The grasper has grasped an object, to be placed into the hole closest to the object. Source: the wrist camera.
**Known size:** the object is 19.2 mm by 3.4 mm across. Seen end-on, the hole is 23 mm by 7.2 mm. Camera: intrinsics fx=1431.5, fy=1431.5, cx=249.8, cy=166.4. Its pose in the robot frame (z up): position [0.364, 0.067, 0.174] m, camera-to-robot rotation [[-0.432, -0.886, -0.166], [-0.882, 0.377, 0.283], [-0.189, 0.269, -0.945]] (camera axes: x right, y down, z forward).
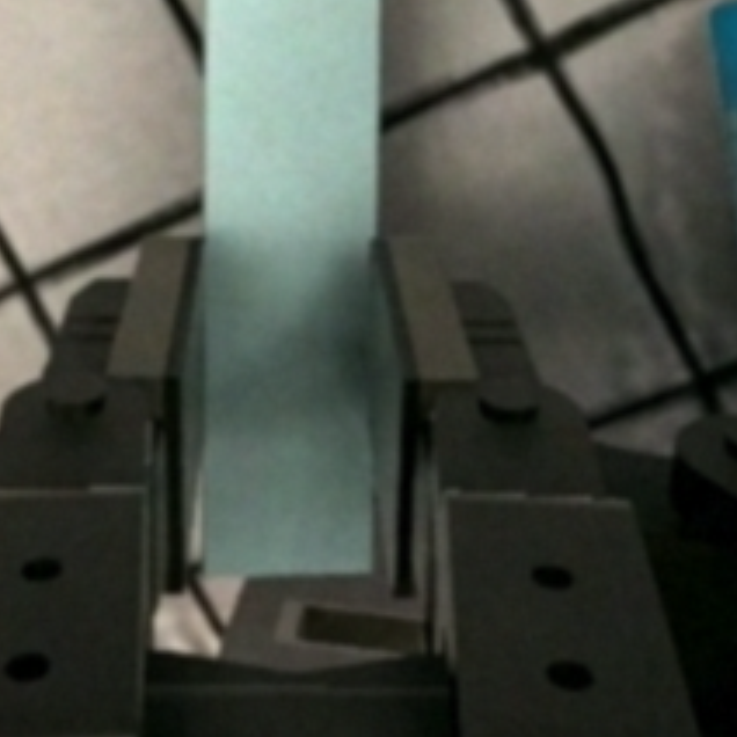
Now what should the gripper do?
Tilt the object's back end 12° towards the camera, pivoting on its leading end. Roll it 16° clockwise, as seen from its back end. Shift the object 0.013 m right. Then push it straight in.
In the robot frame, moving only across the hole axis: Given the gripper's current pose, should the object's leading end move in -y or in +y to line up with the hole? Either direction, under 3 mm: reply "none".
-y
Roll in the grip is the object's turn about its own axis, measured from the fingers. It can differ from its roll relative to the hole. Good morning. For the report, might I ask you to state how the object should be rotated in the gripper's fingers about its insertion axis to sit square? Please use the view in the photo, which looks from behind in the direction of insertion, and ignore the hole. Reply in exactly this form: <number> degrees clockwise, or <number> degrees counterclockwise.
7 degrees clockwise
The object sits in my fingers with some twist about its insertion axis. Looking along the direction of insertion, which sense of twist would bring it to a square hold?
Clockwise
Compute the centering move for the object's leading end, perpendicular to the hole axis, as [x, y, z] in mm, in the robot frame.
[-5.9, -11.4, -1.7]
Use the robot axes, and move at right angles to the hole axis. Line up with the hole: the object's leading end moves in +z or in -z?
-z
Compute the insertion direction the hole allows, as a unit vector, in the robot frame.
[-0.89, 0.46, 0.00]
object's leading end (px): (286, 569)
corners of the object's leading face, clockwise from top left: (201, 566), (367, 562), (373, 572), (203, 577)
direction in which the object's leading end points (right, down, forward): [-0.01, 1.00, 0.08]
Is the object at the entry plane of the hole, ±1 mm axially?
no
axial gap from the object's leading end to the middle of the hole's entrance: 0.008 m
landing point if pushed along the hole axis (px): (284, 629)
